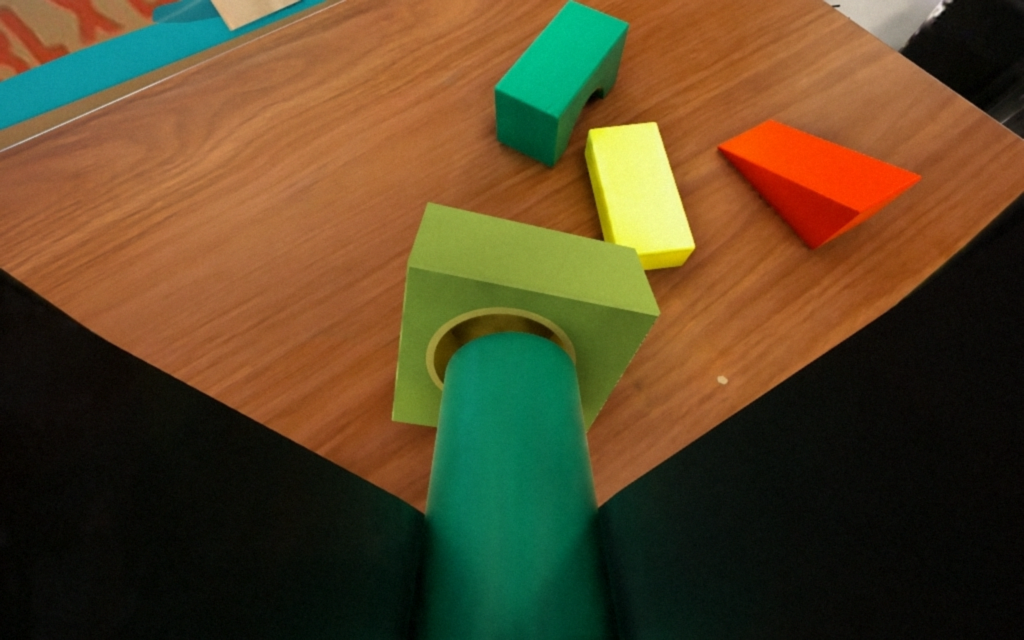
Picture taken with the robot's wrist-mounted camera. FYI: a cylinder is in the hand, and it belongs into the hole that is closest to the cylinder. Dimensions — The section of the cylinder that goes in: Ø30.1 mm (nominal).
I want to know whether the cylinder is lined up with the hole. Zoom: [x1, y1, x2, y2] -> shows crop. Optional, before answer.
[280, 190, 730, 640]
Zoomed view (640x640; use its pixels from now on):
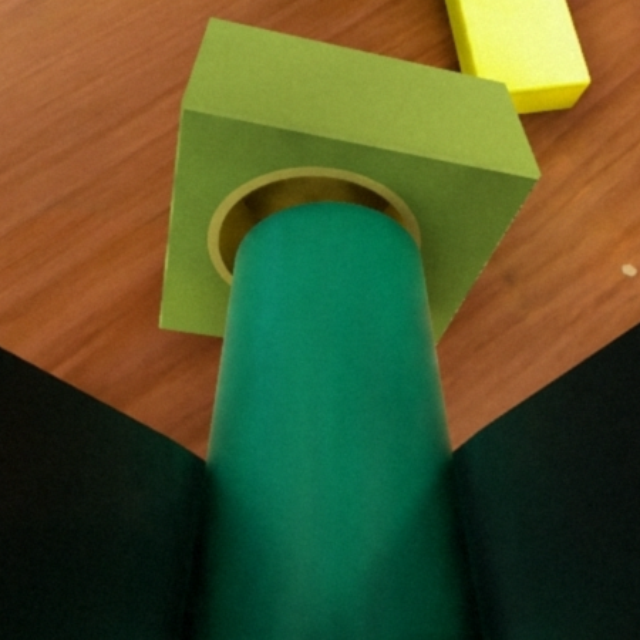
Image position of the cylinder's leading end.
[328, 265]
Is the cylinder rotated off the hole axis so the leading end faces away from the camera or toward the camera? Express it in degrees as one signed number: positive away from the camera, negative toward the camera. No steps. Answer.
-1
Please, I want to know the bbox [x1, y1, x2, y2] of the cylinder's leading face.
[235, 198, 421, 320]
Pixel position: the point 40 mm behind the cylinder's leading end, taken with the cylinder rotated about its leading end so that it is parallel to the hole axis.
[325, 536]
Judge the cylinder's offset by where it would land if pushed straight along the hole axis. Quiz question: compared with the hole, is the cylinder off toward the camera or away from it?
Away from it
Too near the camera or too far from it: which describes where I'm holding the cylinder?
Too far from it.
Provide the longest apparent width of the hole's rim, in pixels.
191 px
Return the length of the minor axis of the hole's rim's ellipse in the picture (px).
132 px
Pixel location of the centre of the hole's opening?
[314, 249]
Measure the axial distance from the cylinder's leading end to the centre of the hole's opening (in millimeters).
2 mm
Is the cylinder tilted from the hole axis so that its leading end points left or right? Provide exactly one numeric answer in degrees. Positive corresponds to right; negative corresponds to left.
-1
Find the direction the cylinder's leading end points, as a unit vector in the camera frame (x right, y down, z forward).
[0.00, -0.67, 0.74]
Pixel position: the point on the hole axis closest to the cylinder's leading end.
[314, 256]
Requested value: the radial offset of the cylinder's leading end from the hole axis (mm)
3 mm
